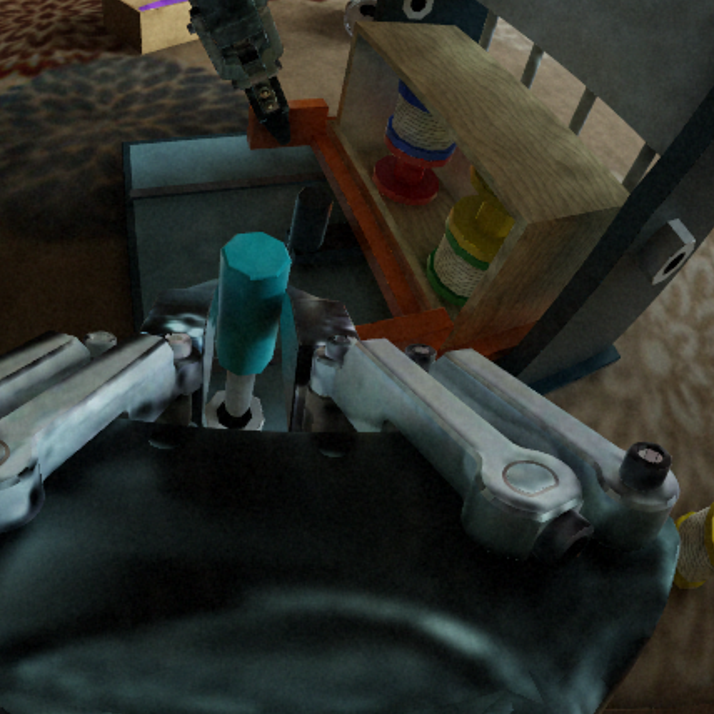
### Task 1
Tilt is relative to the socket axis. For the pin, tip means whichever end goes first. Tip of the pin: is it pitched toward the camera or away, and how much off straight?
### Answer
Toward, 5.1°

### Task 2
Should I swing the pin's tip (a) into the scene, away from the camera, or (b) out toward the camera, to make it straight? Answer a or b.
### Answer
a
